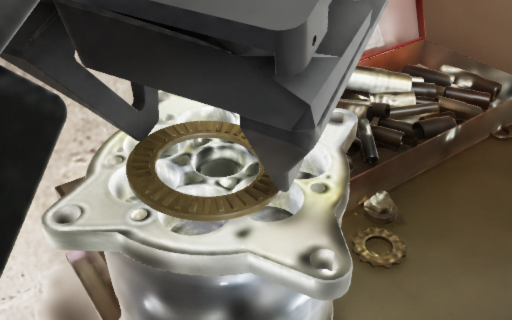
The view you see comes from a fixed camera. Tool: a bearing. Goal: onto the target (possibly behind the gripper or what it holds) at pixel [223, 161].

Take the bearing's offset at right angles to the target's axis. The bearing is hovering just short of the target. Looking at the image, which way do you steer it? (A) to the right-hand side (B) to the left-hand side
A
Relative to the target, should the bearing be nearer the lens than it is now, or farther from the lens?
Farther
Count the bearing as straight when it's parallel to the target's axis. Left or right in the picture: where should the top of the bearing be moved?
Left
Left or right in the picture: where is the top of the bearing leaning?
Right
